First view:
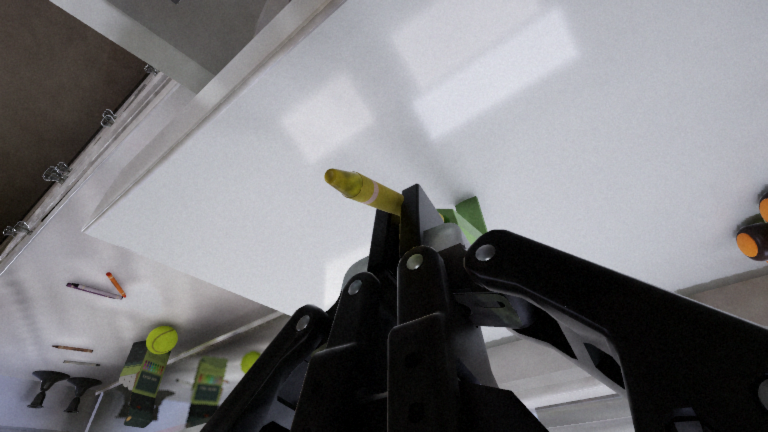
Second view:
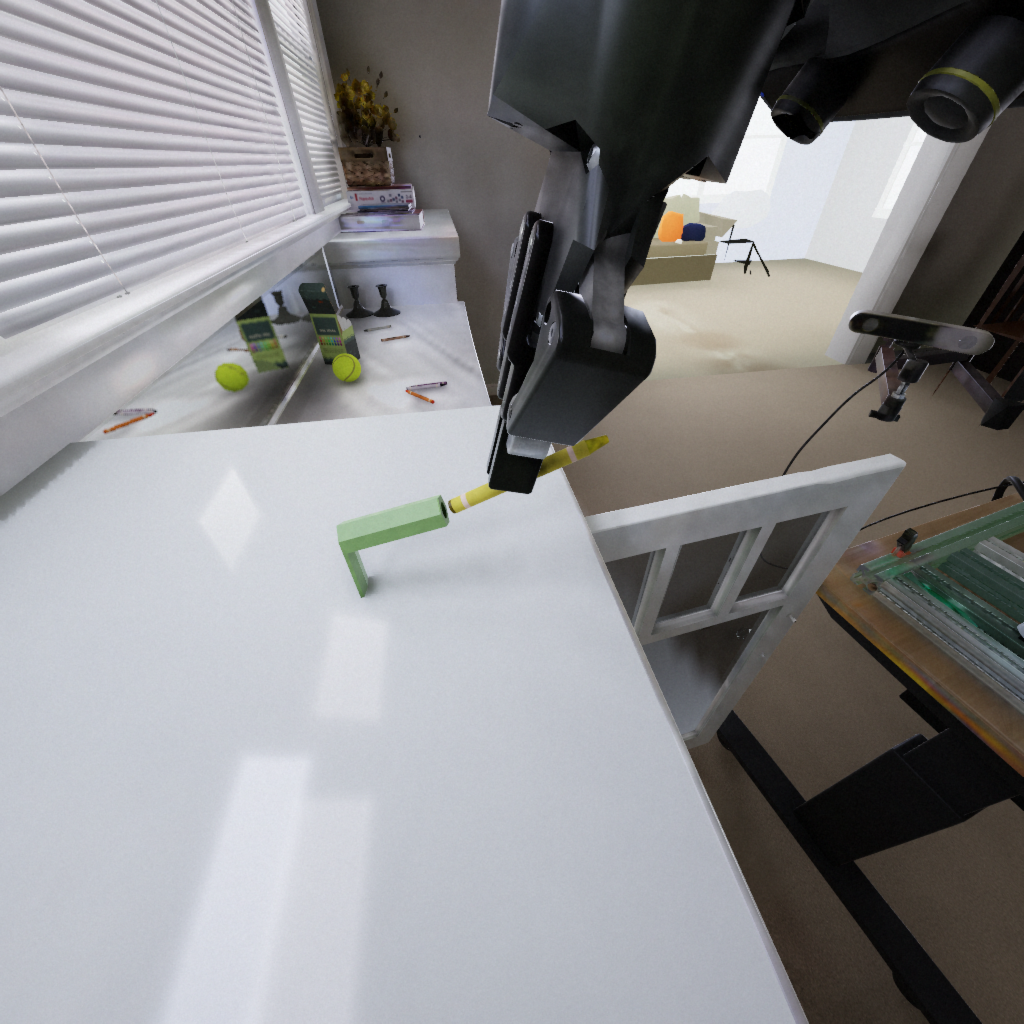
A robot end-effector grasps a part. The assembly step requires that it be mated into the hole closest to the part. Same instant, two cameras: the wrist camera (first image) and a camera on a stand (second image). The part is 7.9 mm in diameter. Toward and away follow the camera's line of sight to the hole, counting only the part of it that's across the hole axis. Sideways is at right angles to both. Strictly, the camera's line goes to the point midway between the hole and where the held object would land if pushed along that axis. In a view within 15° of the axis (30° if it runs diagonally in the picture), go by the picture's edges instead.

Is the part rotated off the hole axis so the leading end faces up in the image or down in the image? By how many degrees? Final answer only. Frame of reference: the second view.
Down, 8°

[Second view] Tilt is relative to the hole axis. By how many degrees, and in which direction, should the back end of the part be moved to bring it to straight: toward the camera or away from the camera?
10°, away from the camera

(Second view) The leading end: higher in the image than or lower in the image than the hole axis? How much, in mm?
0 mm
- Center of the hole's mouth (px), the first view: (441, 223)
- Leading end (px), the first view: (437, 221)
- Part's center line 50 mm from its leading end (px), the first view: (390, 201)
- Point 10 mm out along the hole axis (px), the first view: (432, 216)
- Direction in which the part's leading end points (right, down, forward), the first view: [0.46, 0.15, 0.87]
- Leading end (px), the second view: (451, 507)
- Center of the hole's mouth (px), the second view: (443, 510)
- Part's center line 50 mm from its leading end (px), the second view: (539, 468)
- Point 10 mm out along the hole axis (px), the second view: (462, 505)
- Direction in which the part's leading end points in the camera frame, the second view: [-0.90, 0.38, 0.23]
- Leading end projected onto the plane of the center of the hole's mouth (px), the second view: (443, 509)
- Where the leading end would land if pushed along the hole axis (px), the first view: (440, 224)

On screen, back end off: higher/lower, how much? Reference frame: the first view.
Lower, 4°

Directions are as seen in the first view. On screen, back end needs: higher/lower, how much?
Higher, 4°
